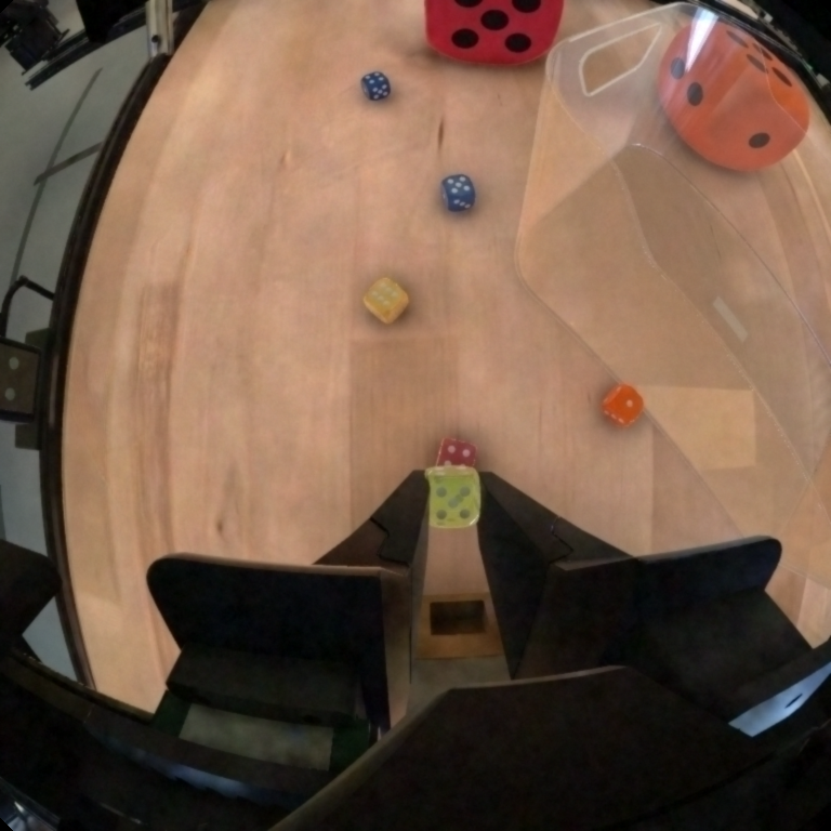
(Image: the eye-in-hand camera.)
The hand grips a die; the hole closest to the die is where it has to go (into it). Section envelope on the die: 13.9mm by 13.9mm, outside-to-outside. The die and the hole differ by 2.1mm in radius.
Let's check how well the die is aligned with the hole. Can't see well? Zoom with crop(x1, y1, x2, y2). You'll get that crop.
crop(310, 460, 560, 710)
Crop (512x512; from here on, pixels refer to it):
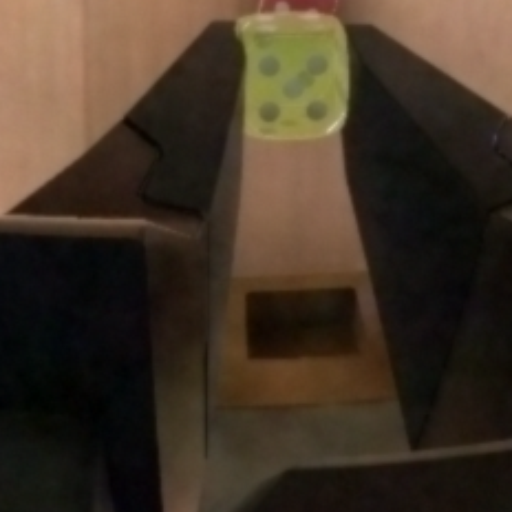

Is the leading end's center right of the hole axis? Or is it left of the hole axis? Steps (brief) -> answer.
Leading end at (288, 122), hole at (304, 321)
Gap along the axis ≈ 35.1 mm
Pushed straight in, it lands at (289, 331)
Its miss has a component of 15.2 px left
Scale that way ≈ 6.59 px/mm
Offset = 15.2 / 6.59 = 2.3 mm
Final answer: left

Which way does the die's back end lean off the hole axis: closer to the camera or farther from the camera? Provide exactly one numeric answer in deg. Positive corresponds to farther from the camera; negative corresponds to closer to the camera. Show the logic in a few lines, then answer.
Leading end at (288, 122)
10 mm back along its center line: (288, 50)
If it were straight, that would be at (287, 52)
The difference has a component of 1.4 px farther from the camera
At about 2.37 px/mm, that's 1.4 / 2.37 = 0.6 mm
Its back end leans asin(0.6 / 10) = 3° that way, so its leading end points closer to the camera
Final answer: 3

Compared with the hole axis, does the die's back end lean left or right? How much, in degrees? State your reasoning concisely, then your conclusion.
Leading end at (288, 122)
10 mm back along its center line: (288, 50)
If it were straight, that would be at (287, 52)
The difference has a component of 1.0 px right
At about 7.65 px/mm, that's 1.0 / 7.65 = 0.1 mm
Its back end leans asin(0.1 / 10) = 1° that way, so its leading end points left
Final answer: 1° right

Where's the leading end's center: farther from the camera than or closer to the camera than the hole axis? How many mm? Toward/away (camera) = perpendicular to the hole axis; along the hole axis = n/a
2.5 mm closer
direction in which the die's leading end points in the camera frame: [0.02, 1.00, 0.08]
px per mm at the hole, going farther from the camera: 3.8
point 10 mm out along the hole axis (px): (305, 268)
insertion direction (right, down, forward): [0.04, 0.99, 0.14]
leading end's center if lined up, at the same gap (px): (305, 115)
